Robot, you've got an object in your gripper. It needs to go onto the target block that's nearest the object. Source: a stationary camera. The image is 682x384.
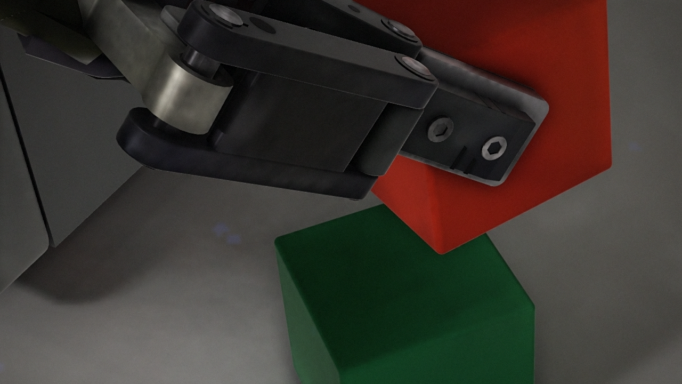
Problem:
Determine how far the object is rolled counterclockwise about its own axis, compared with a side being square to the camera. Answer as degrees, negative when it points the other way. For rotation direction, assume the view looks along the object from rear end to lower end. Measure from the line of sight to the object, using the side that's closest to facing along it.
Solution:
31

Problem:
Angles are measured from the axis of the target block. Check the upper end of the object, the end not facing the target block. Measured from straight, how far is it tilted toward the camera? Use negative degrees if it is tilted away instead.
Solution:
-3°

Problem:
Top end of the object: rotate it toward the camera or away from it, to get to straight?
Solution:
Toward

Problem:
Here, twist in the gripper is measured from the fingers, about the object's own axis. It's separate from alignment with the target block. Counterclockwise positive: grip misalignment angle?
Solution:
+8°

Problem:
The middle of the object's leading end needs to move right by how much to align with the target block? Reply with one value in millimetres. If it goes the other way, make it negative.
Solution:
-18.0

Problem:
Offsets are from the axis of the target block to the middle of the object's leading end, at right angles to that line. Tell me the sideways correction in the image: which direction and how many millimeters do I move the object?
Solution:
Left, 18.0 mm

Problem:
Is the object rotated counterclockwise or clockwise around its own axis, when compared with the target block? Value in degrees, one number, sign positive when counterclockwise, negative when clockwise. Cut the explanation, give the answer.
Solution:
11

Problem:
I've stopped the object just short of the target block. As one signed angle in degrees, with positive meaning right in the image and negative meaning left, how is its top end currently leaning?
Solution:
-4°

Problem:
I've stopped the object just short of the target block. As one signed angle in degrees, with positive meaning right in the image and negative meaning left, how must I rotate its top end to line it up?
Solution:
4°

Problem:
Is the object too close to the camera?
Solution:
No.

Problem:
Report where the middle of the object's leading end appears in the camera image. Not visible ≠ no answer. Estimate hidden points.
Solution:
(468, 162)

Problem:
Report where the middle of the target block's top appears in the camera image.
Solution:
(399, 269)

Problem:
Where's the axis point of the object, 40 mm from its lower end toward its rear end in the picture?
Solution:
(453, 22)

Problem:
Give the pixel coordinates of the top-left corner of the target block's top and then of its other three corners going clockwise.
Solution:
(271, 235), (452, 178), (538, 305), (339, 372)

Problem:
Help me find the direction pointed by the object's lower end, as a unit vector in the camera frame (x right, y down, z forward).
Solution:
[0.14, 0.77, 0.62]

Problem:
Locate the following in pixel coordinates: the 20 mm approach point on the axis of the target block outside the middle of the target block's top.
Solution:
(395, 208)

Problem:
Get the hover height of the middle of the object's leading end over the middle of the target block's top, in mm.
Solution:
18.7 mm

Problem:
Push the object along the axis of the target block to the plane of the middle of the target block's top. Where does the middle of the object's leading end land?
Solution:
(470, 219)

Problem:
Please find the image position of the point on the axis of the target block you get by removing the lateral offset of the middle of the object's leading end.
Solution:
(395, 213)

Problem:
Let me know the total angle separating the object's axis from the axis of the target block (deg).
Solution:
5°
